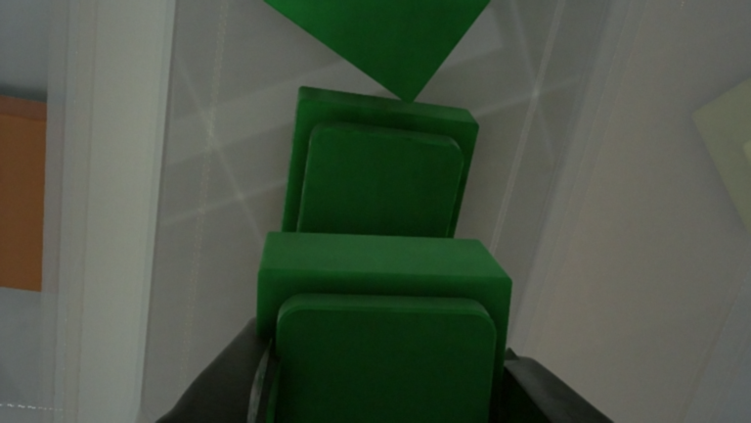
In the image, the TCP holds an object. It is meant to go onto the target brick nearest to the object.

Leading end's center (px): x=368, y=336
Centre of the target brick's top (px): x=363, y=288
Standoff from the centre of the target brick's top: 23 mm
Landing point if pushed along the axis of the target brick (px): x=357, y=263

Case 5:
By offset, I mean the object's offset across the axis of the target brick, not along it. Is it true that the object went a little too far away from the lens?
No

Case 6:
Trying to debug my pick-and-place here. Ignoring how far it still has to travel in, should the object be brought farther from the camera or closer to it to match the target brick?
Farther

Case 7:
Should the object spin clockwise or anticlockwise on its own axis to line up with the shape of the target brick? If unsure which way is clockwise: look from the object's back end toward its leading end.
Clockwise

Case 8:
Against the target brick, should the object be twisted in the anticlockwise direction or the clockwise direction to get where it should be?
clockwise

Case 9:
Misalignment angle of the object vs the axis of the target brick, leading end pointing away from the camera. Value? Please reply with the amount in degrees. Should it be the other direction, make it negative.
11

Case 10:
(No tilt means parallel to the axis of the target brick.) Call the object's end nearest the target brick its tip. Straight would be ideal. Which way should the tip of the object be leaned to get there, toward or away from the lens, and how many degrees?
Toward the lens, 11°

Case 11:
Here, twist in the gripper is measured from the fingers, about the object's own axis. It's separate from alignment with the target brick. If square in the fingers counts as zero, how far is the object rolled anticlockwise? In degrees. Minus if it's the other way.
5
